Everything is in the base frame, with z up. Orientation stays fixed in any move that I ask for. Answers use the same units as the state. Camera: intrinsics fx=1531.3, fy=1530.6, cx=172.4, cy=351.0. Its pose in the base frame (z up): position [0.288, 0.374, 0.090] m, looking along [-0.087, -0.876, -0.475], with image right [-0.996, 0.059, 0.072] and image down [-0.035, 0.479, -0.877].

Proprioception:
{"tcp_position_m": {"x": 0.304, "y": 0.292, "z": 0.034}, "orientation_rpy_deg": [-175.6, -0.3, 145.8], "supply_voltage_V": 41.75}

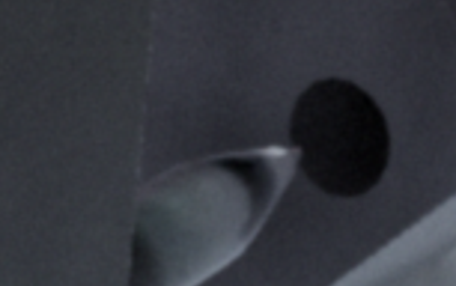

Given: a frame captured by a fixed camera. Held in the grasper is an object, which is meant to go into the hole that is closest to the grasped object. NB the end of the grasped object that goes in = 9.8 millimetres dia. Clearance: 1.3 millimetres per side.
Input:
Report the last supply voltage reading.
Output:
41.75 V
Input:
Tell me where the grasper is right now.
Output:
{"x": 0.304, "y": 0.292, "z": 0.034}
